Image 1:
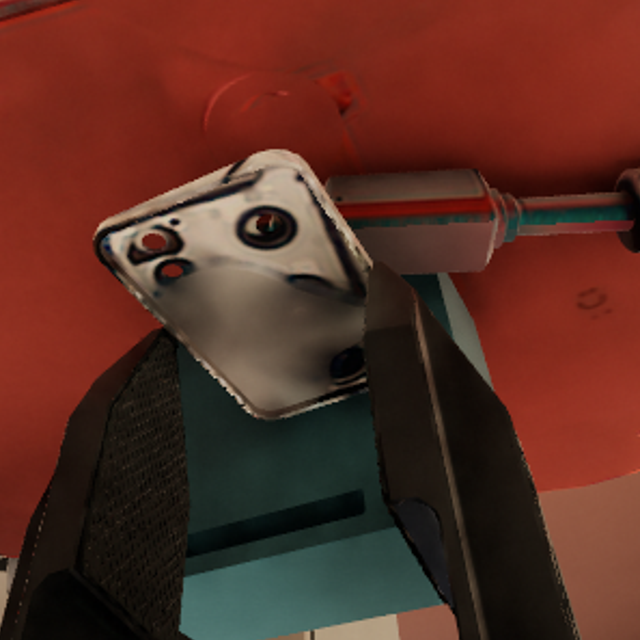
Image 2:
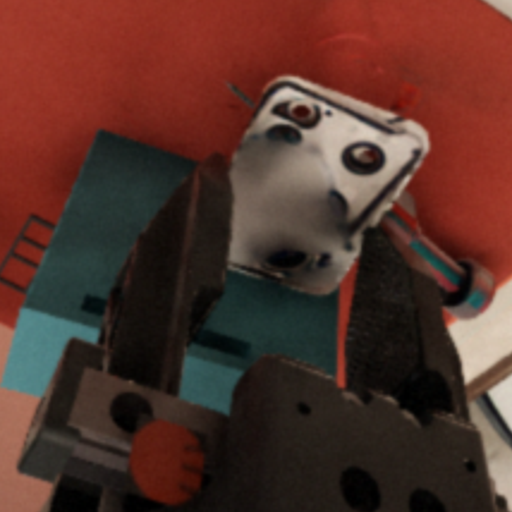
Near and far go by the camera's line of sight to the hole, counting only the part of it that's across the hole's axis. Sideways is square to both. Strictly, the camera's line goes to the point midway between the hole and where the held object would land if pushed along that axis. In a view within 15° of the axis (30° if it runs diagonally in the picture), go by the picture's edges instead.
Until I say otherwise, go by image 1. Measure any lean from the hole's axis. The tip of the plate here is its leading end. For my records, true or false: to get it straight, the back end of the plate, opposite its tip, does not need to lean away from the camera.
False
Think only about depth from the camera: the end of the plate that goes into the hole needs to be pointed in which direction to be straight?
Toward the camera
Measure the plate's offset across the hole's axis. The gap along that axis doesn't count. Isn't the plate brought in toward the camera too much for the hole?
No
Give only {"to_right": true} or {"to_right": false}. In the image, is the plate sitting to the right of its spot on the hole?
{"to_right": true}
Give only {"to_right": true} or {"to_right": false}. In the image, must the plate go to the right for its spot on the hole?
{"to_right": false}
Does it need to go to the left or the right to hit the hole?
left
